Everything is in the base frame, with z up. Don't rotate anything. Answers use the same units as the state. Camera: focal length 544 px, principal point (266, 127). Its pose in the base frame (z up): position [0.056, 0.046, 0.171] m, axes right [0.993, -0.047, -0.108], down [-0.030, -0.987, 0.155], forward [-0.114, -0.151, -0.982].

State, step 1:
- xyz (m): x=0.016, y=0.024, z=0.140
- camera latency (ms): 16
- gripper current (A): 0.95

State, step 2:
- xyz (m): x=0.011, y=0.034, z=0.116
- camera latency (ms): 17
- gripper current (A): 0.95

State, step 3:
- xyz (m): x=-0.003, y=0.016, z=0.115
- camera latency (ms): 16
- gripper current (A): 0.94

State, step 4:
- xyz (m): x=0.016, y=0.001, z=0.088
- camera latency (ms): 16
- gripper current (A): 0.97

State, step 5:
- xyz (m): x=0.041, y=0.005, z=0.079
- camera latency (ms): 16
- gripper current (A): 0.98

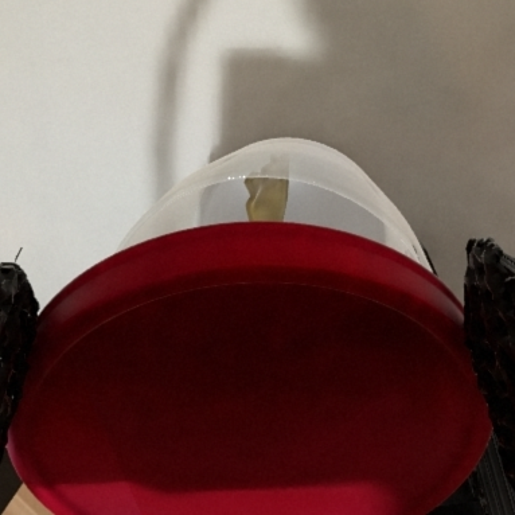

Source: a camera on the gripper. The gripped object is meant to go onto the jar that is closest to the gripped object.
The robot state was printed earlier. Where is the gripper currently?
x=0.041, y=0.005, z=0.079
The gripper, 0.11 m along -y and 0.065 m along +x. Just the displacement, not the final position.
x=0.065, y=-0.110, z=0.000
